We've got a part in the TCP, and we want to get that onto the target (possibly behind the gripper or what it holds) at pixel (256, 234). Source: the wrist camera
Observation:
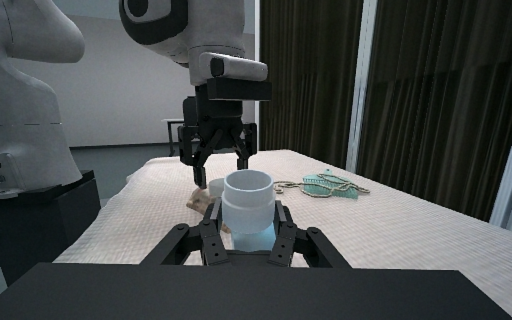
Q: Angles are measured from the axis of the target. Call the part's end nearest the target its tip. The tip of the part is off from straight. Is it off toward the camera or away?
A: away

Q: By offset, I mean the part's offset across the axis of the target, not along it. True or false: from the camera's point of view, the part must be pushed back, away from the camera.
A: True

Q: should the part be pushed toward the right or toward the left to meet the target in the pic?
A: toward the right
